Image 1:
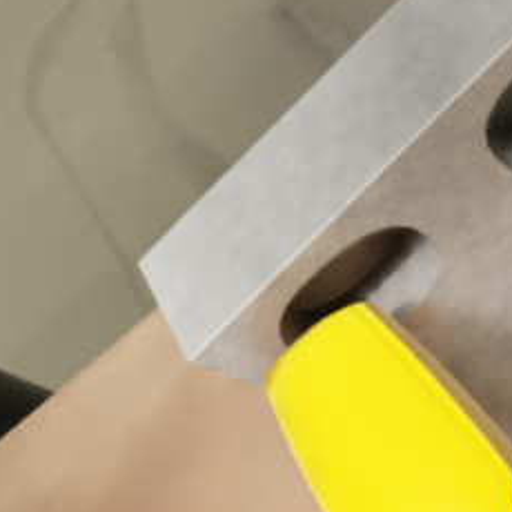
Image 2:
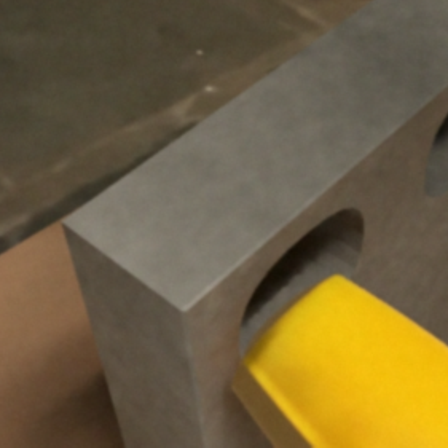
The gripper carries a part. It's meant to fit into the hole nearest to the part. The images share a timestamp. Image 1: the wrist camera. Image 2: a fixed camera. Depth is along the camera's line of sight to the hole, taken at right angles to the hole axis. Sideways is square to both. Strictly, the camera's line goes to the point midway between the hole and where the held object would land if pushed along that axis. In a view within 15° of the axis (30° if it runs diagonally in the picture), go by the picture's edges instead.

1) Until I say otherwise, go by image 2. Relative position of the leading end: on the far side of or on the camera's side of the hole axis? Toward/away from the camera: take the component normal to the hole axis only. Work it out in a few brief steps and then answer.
Image 2: leading end at (275, 320), hole at (305, 286)
Image 1: leading end at (317, 338), hole at (363, 296)
Let g be the gap along the axis, d the offset away from image 2's camera, and s the offset downward in image 2
s ≈ 7.3 mm
In image 2 it looks -1.1 mm out along the axis: 0.91 g + 0.41 d - 0.01 s = -1.1
In image 1 it looks -11.0 mm across the axis (right is positive): 0.72 d - 0.69 s = -11.0
Solving: g = 2.6 mm, d = -8.3 mm
Answer: camera's side

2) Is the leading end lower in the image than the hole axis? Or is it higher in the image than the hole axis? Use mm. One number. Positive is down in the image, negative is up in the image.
7.3

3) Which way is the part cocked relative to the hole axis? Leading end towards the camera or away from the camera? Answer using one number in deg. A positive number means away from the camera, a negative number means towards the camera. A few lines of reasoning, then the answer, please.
If it were straight, the part would be seen about 65° from end-on
It's seen about 76° from end-on
Its back end leans 76 - 65 = 11° away from the camera, so its leading end points towards the camera
Answer: -11

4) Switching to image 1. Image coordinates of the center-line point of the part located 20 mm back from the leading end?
(377, 423)

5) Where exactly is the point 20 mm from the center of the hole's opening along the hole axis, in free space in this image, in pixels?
(413, 371)

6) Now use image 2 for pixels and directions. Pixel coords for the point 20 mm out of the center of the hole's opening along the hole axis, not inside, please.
(397, 348)

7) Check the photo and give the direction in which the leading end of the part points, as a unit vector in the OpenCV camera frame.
[-0.75, -0.61, 0.28]

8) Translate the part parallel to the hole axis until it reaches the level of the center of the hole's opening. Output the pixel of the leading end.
(263, 311)

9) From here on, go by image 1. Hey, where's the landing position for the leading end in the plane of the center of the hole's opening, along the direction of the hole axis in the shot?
(311, 328)

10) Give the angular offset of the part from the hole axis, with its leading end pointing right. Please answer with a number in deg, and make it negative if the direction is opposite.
-3

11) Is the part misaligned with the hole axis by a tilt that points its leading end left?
yes
